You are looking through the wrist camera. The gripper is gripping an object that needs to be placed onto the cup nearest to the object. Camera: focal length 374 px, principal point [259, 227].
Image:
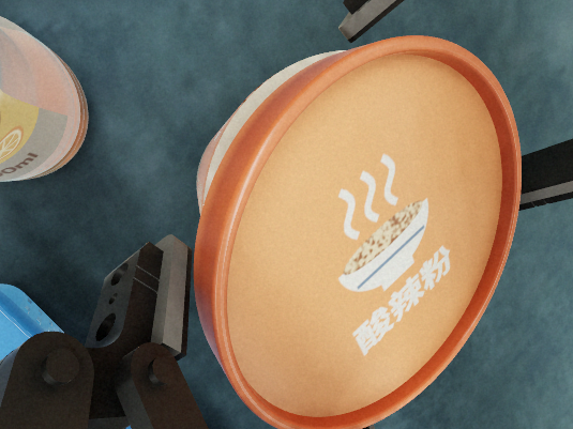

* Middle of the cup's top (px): [353, 211]
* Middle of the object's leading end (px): [363, 243]
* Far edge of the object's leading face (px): [454, 274]
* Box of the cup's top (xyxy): [203, 49, 474, 349]
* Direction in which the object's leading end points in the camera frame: [-0.49, -0.27, 0.83]
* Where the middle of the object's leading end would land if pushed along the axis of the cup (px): [341, 234]
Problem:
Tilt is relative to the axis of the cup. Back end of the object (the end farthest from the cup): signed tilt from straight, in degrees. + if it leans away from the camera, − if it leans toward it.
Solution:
14°
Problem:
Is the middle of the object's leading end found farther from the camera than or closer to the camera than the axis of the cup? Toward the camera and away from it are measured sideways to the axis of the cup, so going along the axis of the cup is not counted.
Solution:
Closer
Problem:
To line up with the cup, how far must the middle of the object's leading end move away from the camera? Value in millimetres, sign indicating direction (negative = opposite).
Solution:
1.2
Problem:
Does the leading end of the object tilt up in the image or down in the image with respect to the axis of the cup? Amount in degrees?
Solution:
0 degrees
